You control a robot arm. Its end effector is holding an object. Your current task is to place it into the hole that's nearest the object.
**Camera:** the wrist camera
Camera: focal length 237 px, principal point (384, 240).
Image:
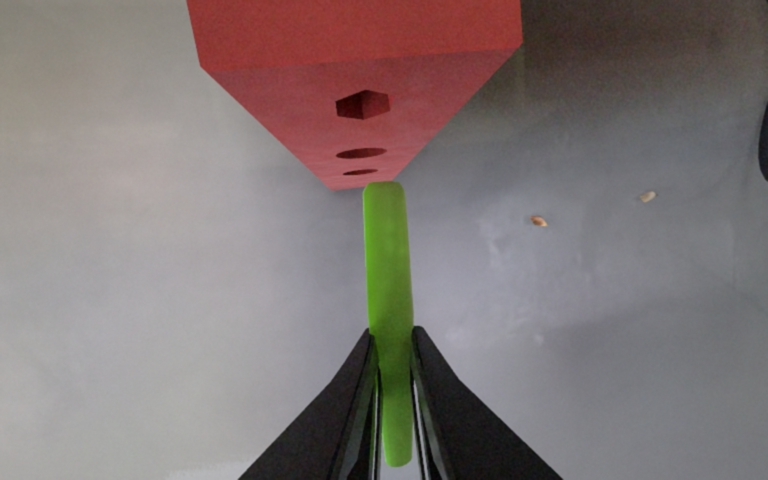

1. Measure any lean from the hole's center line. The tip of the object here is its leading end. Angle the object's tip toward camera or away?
toward

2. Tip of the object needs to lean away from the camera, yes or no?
No

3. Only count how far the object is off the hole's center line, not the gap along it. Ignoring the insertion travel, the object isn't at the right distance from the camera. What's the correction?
Move it farther from the camera.

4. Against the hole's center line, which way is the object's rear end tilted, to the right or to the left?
left

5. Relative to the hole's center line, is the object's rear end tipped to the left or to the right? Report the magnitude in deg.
left, 5 deg

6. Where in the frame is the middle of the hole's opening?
(361, 153)

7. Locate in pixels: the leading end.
(383, 183)

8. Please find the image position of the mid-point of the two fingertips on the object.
(392, 341)

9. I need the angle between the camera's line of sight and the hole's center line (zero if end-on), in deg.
76 deg

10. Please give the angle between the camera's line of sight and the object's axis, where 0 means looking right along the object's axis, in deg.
80 deg

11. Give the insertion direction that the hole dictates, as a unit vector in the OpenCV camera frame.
[-0.14, -0.98, -0.12]

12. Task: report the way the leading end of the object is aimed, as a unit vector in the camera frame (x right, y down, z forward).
[-0.06, -1.00, -0.06]

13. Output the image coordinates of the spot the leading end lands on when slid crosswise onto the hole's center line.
(366, 188)

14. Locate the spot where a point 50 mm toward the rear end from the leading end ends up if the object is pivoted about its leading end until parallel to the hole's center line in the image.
(401, 312)

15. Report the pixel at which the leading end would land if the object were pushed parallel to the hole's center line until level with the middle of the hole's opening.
(378, 144)

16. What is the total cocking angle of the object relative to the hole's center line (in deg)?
6 deg
